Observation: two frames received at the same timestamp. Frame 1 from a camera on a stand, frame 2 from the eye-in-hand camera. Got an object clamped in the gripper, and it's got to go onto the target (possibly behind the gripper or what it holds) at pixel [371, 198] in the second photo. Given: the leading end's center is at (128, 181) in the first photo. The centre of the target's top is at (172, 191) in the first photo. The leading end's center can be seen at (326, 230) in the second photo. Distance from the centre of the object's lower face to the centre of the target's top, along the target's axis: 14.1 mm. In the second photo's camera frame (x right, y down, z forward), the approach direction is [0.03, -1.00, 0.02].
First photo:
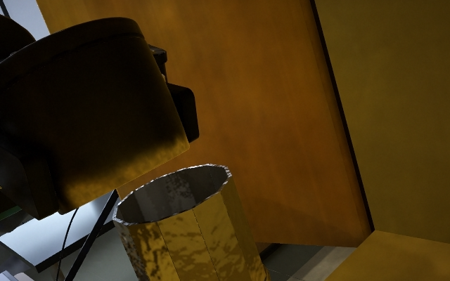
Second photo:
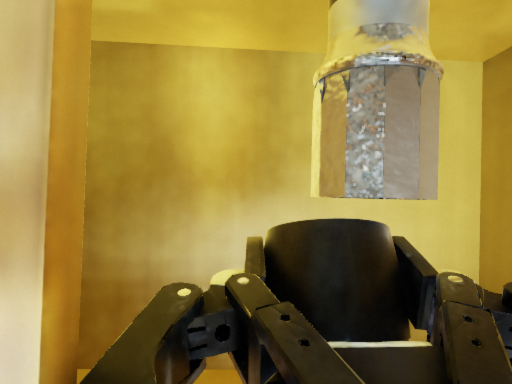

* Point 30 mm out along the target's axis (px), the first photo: (145, 122)
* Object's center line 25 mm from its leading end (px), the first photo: (95, 119)
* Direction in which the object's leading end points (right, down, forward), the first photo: [0.45, 0.89, 0.04]
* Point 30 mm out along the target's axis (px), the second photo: (369, 270)
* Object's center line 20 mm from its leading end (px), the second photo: (328, 278)
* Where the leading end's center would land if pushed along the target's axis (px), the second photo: (327, 197)
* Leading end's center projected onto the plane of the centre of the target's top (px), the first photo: (142, 215)
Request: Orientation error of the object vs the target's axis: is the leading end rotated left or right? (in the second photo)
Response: Left
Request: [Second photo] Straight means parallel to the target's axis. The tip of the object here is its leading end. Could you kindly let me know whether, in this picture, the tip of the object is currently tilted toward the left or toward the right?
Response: The tip is tilted toward the left.
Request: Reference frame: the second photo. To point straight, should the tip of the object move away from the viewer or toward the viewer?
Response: toward
